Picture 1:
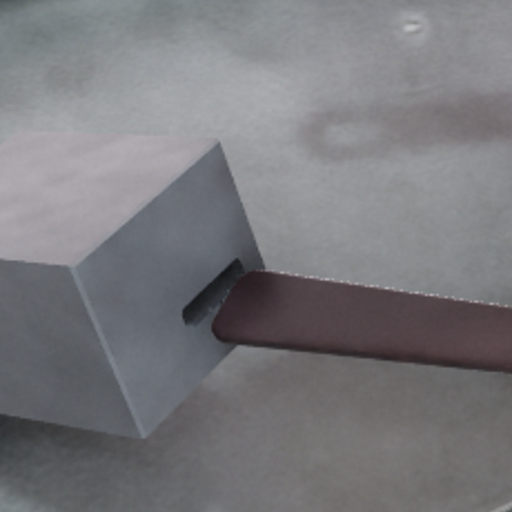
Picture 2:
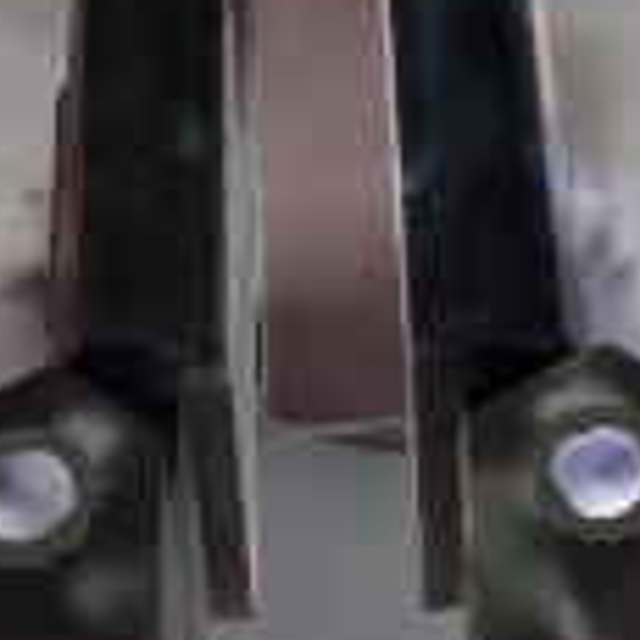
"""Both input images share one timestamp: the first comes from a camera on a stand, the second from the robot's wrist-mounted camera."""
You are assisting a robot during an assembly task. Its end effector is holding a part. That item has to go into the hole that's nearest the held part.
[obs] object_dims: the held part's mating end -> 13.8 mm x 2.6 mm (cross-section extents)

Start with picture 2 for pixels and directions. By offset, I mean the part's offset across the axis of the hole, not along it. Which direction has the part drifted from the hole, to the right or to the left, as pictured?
It has drifted to the right.

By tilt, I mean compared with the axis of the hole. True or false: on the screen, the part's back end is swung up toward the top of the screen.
True

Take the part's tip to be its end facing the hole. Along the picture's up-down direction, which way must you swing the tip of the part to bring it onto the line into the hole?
Upward

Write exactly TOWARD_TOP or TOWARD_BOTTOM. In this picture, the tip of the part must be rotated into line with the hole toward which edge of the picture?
TOWARD_TOP

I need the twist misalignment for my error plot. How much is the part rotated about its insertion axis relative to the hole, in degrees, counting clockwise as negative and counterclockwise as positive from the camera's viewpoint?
12.0°

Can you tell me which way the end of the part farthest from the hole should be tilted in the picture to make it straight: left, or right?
Right
